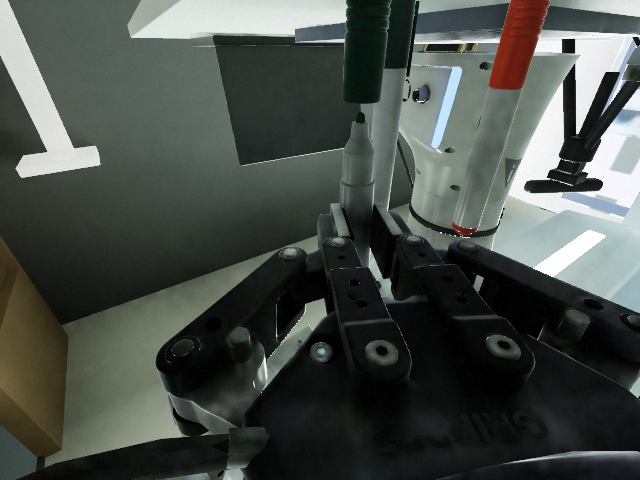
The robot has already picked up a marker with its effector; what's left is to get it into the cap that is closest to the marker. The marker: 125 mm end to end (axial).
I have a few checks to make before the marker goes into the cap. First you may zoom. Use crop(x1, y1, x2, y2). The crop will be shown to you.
crop(310, 80, 410, 180)
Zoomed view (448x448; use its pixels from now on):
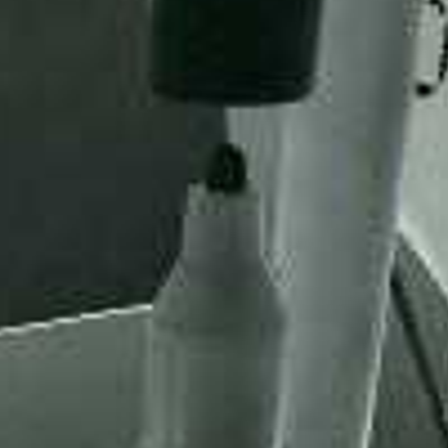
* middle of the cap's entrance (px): (229, 92)
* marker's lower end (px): (227, 145)
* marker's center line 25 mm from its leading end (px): (216, 403)
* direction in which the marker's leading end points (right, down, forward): [-0.02, -0.84, -0.53]
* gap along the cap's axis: 4.2 mm
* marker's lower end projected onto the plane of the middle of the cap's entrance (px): (230, 95)
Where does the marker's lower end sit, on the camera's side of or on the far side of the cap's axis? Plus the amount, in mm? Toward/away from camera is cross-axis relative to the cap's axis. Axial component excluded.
Unclear from this view: probably between 13.0 mm to the camera's side and 1.0 mm to the camera's side. A closer look or another angle would help.
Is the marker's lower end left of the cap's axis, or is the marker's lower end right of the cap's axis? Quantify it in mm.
right, 0.1 mm
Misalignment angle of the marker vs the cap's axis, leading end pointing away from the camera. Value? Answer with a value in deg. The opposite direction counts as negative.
0.0
